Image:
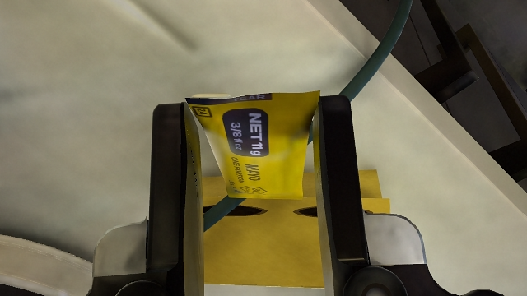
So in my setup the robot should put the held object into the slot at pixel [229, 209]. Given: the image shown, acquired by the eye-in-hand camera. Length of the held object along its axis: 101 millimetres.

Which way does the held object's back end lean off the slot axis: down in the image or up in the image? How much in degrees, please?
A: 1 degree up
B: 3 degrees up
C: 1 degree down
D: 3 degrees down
B
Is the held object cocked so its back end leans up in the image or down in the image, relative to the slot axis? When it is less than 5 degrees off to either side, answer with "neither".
neither
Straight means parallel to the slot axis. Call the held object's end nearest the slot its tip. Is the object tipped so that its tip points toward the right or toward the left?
Its tip points toward the left.
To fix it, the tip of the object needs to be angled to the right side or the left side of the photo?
It needs to be angled to the right side.
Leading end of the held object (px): (265, 198)
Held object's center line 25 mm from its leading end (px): (263, 181)
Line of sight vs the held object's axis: 13 degrees
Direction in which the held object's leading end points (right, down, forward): [0.03, 0.32, 0.95]
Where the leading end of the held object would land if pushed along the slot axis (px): (273, 209)
